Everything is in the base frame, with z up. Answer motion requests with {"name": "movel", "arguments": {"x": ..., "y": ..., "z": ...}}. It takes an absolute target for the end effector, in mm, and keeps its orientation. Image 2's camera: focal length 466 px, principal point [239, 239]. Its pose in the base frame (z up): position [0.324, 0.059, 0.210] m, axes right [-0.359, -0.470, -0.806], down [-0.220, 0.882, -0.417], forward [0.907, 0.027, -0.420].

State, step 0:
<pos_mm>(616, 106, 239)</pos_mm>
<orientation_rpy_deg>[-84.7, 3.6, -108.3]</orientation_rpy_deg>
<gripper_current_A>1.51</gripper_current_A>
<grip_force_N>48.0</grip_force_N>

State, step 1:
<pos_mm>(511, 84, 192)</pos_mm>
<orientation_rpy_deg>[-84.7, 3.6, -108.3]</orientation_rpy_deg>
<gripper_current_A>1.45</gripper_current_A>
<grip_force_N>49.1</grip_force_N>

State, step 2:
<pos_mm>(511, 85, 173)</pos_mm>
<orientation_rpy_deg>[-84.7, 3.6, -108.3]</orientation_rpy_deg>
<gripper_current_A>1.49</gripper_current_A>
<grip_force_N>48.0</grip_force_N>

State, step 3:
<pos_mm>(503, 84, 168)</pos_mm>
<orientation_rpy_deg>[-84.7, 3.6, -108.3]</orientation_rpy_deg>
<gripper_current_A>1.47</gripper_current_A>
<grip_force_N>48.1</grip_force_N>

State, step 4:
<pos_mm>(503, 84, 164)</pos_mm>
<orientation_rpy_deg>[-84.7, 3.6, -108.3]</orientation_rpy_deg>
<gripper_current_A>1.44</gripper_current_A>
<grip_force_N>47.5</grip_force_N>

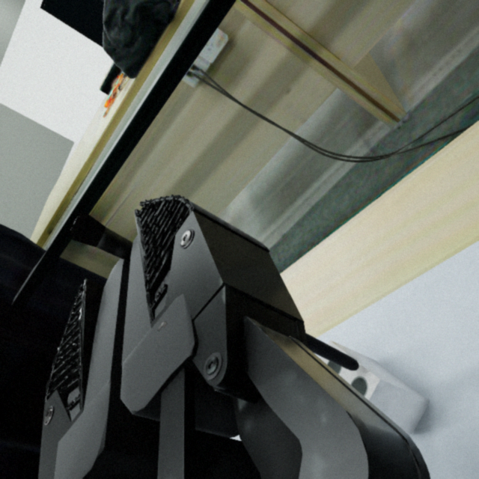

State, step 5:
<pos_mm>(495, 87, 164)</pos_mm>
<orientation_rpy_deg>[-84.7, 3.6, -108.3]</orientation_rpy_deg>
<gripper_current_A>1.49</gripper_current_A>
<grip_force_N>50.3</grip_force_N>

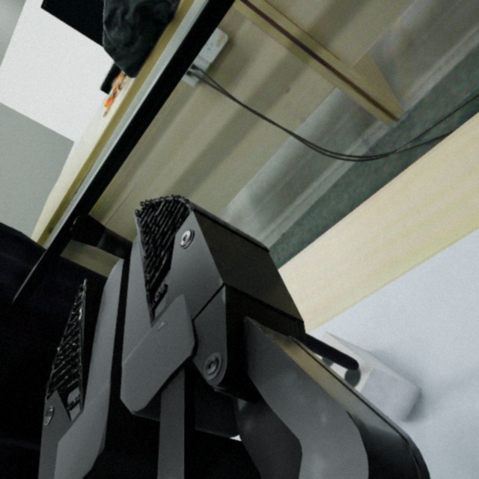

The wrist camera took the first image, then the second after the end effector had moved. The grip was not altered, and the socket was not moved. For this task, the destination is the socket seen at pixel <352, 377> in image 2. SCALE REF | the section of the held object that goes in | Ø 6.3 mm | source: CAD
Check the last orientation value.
[-84.7, 3.6, -108.3]
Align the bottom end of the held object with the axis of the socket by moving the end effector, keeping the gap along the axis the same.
{"name": "movel", "arguments": {"x": 497, "y": 93, "z": 164}}
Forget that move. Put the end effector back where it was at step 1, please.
{"name": "movel", "arguments": {"x": 511, "y": 84, "z": 192}}
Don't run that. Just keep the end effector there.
{"name": "movel", "arguments": {"x": 495, "y": 87, "z": 164}}
